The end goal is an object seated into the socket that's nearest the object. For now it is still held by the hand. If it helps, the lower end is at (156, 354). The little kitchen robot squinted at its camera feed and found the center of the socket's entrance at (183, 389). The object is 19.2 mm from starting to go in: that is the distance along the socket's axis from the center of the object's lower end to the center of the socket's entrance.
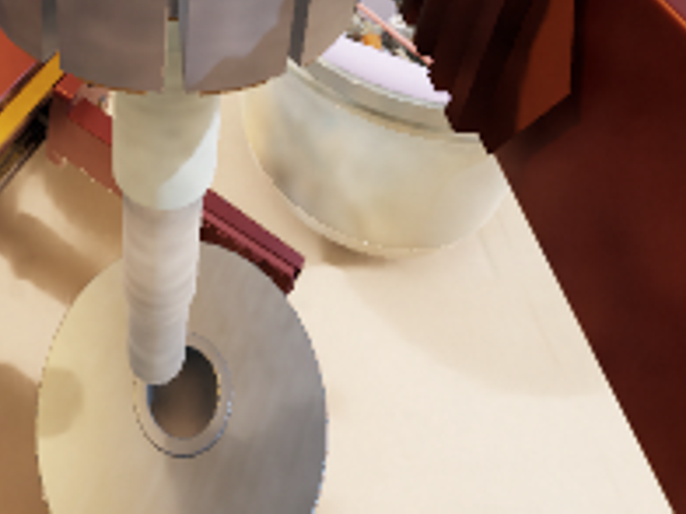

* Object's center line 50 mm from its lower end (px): (165, 136)
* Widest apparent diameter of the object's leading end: 66 px
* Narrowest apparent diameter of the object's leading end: 57 px
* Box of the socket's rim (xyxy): [147, 346, 218, 437]
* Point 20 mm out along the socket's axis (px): (186, 338)
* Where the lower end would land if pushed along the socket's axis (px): (154, 402)
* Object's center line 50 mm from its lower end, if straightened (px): (160, 177)

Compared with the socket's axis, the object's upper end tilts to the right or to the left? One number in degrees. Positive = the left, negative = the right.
0

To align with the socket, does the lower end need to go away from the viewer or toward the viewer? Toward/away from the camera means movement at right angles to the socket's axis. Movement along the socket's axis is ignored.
Away

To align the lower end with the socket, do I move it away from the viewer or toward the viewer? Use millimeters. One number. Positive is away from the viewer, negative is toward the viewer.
2.2

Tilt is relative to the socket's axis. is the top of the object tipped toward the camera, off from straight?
no
